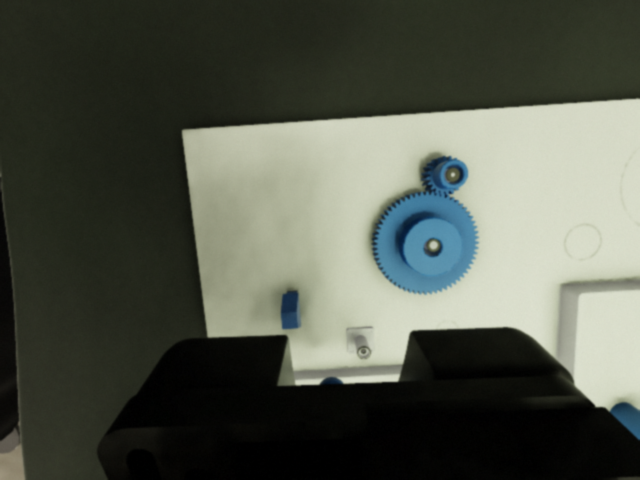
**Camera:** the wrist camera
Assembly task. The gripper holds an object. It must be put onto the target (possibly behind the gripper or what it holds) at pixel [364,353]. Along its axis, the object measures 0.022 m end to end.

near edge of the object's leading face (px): (329, 376)
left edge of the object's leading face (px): (317, 392)
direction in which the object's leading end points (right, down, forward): [-0.01, -0.05, 1.00]
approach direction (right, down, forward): [0.00, -0.14, 0.99]
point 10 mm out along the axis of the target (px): (366, 362)
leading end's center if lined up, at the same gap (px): (370, 377)
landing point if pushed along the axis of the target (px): (330, 364)
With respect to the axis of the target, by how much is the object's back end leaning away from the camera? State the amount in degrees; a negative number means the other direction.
-5
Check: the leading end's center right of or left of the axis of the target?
left
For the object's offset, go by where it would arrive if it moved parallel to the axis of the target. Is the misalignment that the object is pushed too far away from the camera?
Yes
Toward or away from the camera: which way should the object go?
Toward the camera
